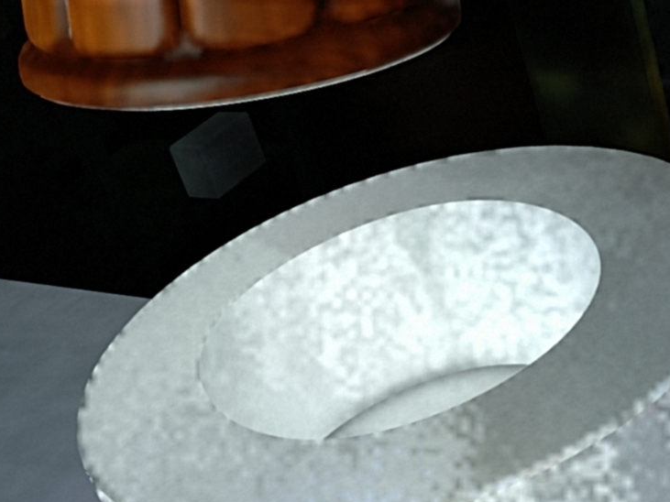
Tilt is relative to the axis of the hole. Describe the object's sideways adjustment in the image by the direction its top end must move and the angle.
Left, 12°
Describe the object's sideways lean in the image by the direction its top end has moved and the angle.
Right, 12°
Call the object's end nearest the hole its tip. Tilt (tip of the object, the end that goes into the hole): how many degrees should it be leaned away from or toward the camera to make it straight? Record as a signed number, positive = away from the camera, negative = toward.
4°
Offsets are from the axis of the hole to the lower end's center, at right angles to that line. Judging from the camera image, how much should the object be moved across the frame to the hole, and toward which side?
8.2 mm toward the right
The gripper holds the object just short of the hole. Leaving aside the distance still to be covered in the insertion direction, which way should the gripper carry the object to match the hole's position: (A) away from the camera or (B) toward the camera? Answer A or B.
B
